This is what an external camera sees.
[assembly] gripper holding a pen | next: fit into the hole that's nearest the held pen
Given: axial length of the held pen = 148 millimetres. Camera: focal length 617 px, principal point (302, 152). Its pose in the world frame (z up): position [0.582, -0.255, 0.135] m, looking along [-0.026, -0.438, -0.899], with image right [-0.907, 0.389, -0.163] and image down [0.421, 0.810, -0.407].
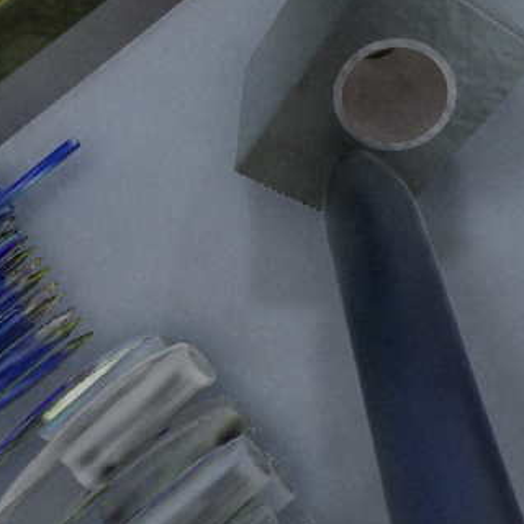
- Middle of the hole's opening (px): (394, 97)
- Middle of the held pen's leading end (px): (354, 164)
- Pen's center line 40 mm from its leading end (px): (426, 410)
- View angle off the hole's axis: 30°
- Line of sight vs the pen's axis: 40°
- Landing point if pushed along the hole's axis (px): (352, 152)
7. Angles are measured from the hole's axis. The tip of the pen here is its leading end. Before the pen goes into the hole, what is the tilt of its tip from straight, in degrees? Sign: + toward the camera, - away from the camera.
+5°
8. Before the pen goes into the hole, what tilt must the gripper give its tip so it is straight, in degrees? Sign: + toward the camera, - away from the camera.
-5°
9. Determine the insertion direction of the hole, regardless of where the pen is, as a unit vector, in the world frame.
[-0.22, -0.82, -0.53]
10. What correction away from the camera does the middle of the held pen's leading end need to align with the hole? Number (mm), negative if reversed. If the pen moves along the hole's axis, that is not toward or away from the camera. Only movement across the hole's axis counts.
-8
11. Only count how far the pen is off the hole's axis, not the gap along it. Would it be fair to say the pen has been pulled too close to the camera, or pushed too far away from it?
pushed
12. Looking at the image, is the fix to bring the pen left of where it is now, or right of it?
The fix is to bring it right.
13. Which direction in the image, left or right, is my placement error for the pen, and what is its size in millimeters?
Left, 8 mm
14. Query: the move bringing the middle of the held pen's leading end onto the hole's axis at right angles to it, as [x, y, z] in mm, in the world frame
[-8.6, -2.1, 6.9]
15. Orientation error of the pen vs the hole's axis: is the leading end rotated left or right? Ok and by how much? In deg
Left, 3°
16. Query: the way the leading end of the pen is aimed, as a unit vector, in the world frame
[-0.17, -0.88, -0.45]
